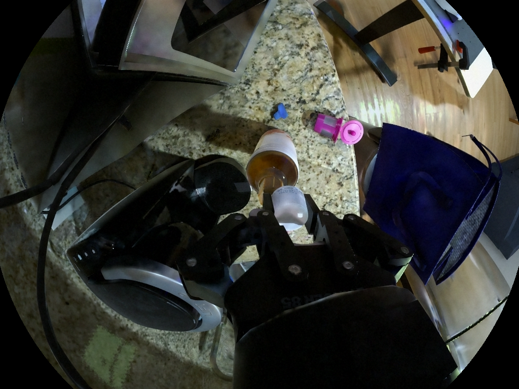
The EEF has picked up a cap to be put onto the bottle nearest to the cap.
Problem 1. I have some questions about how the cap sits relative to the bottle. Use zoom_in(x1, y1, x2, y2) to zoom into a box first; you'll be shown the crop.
zoom_in(250, 150, 350, 250)
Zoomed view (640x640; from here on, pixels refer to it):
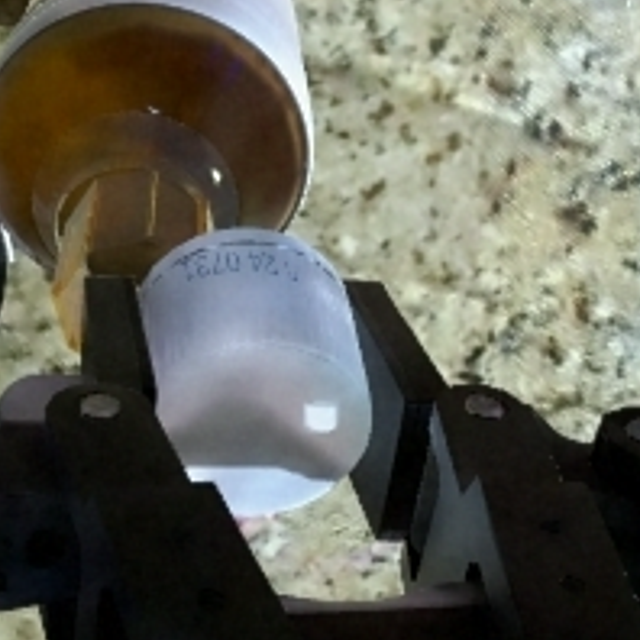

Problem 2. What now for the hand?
Tilt the cap's tail end 3° left and 6° towards the camera, pivoting on its leading end. Shift the cap 15.3 mm left and 4.8 mm away from the camera. Then guide it straight on.

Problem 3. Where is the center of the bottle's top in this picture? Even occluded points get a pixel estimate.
(136, 307)

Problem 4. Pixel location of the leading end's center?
(241, 319)

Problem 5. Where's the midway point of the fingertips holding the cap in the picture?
(225, 337)

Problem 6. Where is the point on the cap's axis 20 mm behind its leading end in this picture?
(250, 414)

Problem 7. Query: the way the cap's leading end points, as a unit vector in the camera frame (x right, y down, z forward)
[0.06, -0.58, 0.81]

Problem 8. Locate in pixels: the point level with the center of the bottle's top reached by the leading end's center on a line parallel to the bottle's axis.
(239, 283)

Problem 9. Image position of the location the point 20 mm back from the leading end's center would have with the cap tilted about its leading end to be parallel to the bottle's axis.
(243, 402)

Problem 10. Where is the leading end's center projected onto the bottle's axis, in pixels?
(131, 343)

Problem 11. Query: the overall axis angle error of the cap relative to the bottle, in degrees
6°
